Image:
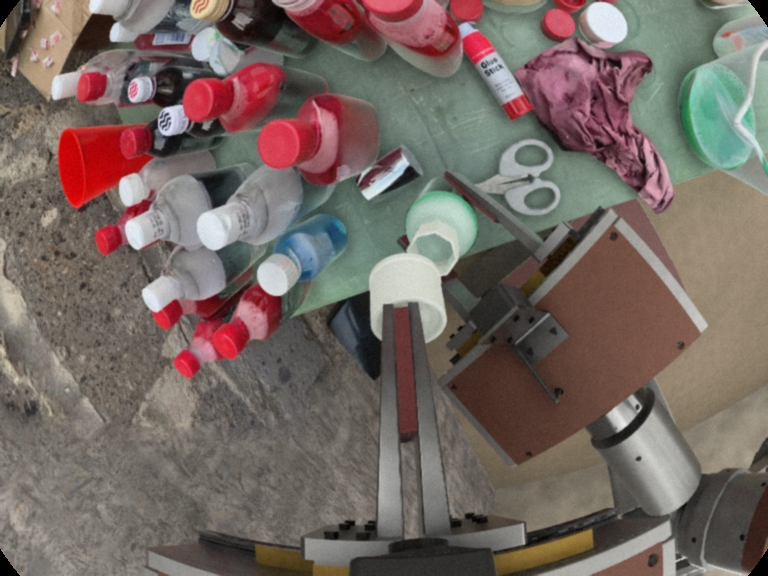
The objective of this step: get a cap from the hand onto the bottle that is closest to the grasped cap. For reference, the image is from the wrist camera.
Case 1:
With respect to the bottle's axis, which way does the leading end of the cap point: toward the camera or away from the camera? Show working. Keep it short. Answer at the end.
Leading end at (404, 279)
10 mm back along its center line: (406, 295)
If it were straight, that would be at (399, 290)
The difference has a component of 3.2 px away from the camera
At about 2.06 px/mm, that's 3.2 / 2.06 = 1.6 mm
Its back end leans asin(1.6 / 10) = 9° that way, so its leading end points toward the camera
Final answer: toward

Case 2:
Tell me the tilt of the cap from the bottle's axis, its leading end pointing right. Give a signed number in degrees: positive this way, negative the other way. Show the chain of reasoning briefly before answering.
Leading end at (404, 279)
10 mm back along its center line: (406, 295)
If it were straight, that would be at (399, 290)
The difference has a component of 7.9 px right
At about 2.42 px/mm, that's 7.9 / 2.42 = 3.3 mm
Its back end leans asin(3.3 / 10) = 19° that way, so its leading end points left
Final answer: -19

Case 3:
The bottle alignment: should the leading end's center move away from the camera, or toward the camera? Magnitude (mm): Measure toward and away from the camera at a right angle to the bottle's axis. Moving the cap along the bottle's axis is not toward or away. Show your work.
Leading end at (404, 279), bottle at (432, 255)
Gap along the axis ≈ 22.5 mm
Pushed straight on, it lands at (413, 259)
Its miss has a component of 10.6 px away from the camera
Scale that way ≈ 1.83 px/mm
Offset = 10.6 / 1.83 = 5.8 mm
Final answer: toward, 5.8 mm

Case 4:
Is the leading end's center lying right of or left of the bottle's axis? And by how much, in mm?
left, 7.7 mm
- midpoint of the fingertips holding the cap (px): (400, 321)
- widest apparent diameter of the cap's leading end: 71 px
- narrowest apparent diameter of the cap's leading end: 53 px
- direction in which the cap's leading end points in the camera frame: [-0.02, -0.69, 0.73]
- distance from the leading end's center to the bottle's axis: 9.7 mm
